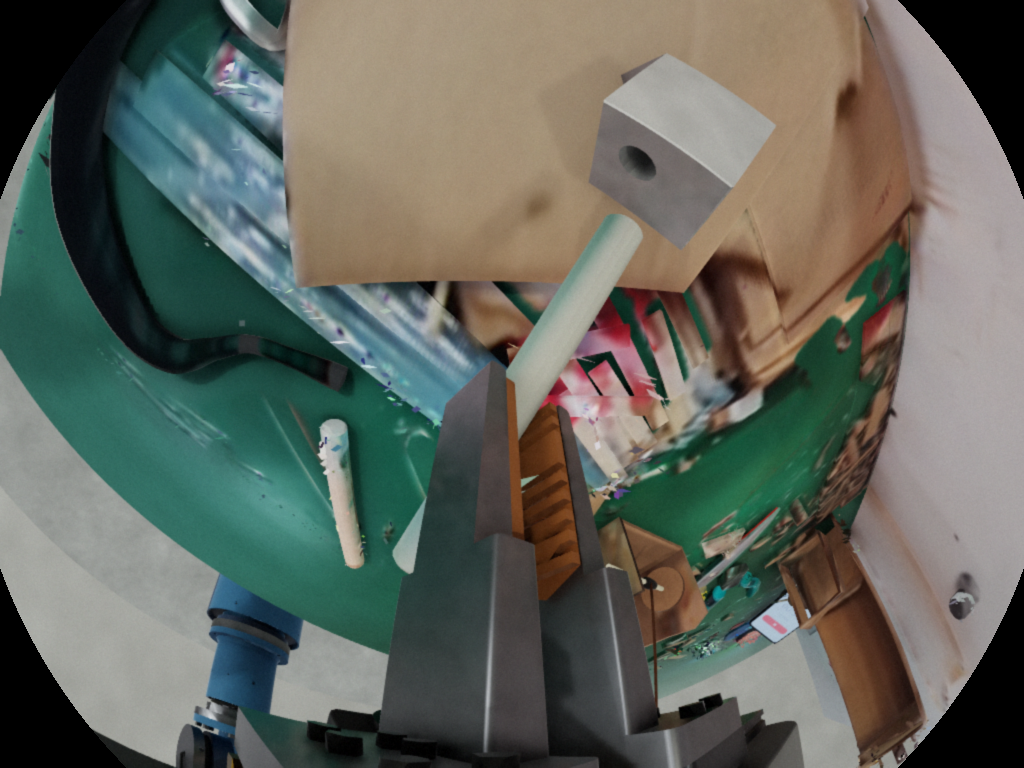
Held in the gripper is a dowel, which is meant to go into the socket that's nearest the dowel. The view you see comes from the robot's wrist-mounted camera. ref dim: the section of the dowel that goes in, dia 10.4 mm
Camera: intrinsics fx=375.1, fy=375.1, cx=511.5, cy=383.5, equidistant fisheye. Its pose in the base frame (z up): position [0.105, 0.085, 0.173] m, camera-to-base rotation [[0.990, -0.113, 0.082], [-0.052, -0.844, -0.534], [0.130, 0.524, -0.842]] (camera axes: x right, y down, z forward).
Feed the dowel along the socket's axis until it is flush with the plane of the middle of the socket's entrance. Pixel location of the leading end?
[656, 191]
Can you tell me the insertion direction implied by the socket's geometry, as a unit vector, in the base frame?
[0.73, 0.60, -0.33]
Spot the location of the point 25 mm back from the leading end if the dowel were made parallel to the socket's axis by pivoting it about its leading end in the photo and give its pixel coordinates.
[563, 297]
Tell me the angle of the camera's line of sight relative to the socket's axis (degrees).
51.3
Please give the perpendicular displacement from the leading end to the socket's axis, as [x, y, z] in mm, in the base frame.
[-5.8, 7.0, 0.1]
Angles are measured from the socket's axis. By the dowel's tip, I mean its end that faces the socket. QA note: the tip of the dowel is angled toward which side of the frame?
Left
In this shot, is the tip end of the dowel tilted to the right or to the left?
It's tilted to the left.
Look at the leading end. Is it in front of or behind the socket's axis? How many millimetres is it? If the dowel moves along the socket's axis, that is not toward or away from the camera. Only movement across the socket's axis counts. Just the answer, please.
3.5 mm behind
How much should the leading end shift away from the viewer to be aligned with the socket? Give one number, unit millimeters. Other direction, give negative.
-3.5
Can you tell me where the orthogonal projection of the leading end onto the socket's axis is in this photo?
[604, 197]
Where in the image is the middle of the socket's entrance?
[637, 163]
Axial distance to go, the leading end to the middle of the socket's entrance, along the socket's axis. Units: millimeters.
15.0 mm
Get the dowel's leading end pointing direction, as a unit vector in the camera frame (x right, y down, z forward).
[0.54, -0.84, 0.03]
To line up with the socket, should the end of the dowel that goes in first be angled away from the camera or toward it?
toward
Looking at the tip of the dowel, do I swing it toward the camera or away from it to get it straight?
Toward
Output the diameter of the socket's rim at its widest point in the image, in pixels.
45
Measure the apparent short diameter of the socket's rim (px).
26
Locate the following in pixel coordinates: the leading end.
[625, 225]
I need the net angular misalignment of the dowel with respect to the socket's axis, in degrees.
7.8
